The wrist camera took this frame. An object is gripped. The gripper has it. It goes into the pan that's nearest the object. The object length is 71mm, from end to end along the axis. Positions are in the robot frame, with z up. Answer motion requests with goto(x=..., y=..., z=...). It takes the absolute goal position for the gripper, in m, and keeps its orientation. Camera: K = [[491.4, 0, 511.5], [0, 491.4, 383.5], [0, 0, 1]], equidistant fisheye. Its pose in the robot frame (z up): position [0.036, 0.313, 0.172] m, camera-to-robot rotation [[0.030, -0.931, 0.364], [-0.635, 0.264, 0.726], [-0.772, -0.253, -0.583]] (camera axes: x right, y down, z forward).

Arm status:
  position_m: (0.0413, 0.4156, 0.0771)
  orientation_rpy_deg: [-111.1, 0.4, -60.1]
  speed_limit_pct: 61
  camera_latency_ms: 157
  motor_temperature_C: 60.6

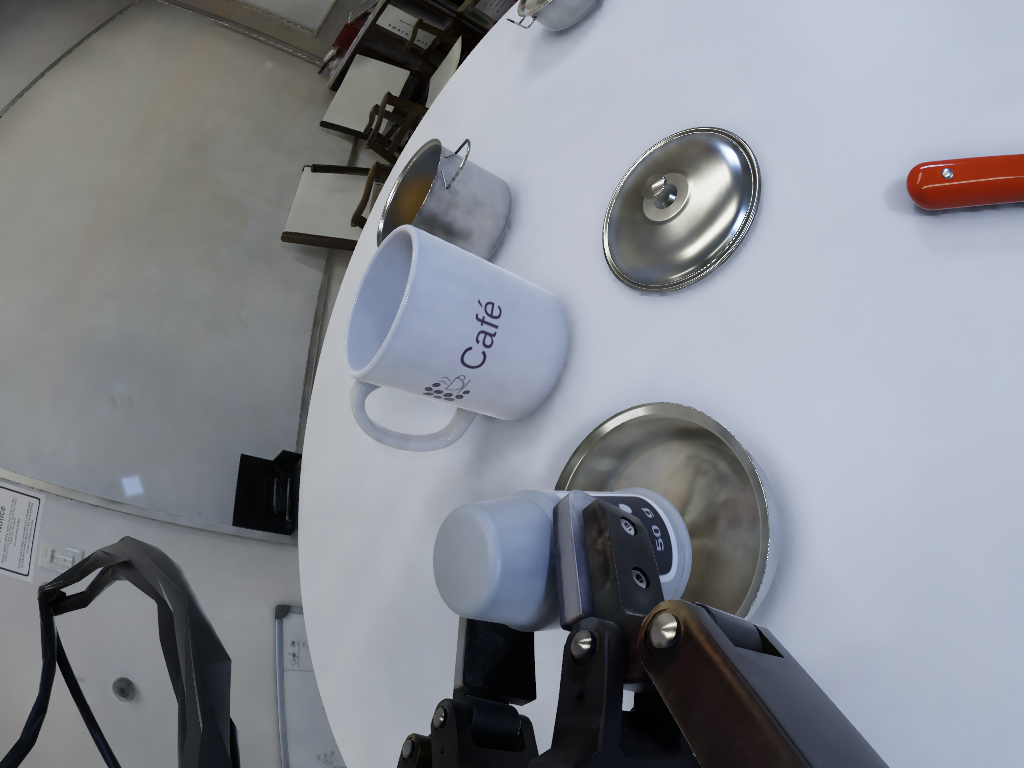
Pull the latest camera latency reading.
157 ms
